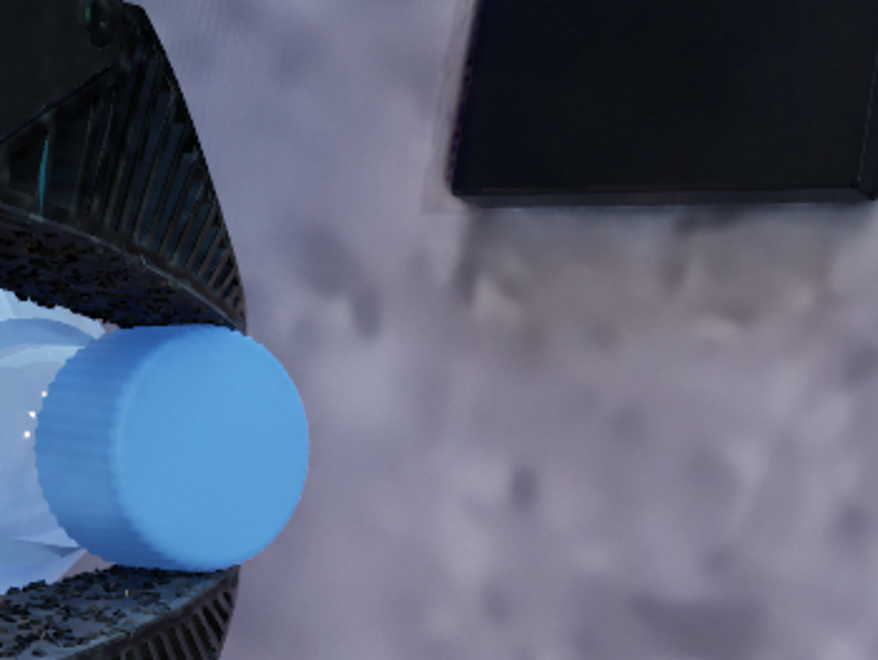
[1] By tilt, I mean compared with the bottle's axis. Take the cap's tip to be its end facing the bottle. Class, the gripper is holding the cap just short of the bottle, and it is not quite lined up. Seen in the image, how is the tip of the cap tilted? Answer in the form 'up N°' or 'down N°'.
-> down 4°

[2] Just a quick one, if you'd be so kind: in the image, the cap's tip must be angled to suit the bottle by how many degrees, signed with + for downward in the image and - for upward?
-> -4°

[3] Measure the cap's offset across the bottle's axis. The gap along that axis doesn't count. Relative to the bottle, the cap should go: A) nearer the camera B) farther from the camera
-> A

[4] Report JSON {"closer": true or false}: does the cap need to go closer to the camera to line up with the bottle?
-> {"closer": true}

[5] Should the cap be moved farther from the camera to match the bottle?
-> No

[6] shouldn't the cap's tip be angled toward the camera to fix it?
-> no

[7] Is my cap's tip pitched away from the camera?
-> No.

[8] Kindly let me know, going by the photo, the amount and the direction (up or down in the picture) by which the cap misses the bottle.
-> Up, 0.8 mm

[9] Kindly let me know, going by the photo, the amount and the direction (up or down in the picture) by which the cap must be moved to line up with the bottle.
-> Down, 0.8 mm

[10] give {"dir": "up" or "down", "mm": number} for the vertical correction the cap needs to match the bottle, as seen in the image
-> {"dir": "down", "mm": 0.8}
